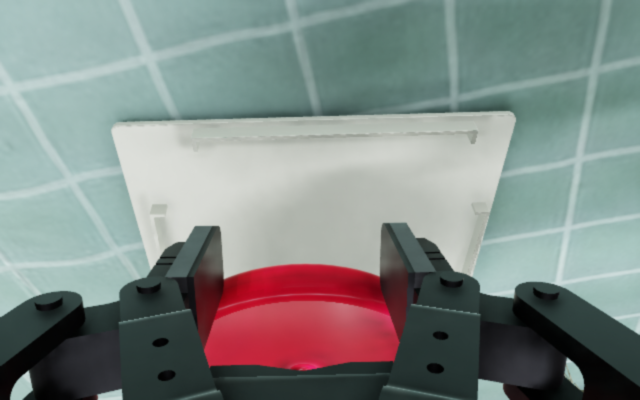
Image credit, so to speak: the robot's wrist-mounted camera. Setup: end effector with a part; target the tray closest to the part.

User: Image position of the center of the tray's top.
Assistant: (315, 224)
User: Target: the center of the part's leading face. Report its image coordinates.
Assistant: (302, 343)
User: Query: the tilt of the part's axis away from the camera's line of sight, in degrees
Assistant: 58.7 deg
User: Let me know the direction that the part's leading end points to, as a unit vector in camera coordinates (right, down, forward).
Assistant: [-0.03, -0.68, 0.73]
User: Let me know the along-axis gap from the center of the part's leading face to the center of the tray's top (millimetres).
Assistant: 42 mm
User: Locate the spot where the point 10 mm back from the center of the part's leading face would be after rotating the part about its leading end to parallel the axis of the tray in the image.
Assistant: (303, 368)
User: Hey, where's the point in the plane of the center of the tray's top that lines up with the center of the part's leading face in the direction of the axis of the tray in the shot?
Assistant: (300, 258)
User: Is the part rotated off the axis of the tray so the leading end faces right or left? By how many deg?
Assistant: Right, 1.1 deg
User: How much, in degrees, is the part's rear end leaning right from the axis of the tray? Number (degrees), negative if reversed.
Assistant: -1.1
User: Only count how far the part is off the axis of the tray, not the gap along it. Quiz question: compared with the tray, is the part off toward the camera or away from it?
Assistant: Away from it
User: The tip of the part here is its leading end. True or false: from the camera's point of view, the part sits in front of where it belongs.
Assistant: False
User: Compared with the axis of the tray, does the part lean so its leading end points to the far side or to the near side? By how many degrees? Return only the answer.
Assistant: Near side, 1.3 deg
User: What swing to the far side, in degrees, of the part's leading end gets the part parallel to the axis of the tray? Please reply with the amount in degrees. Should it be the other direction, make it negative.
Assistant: 1.3
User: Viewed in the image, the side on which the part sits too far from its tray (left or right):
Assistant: Left
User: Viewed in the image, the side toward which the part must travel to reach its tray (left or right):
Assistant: Right
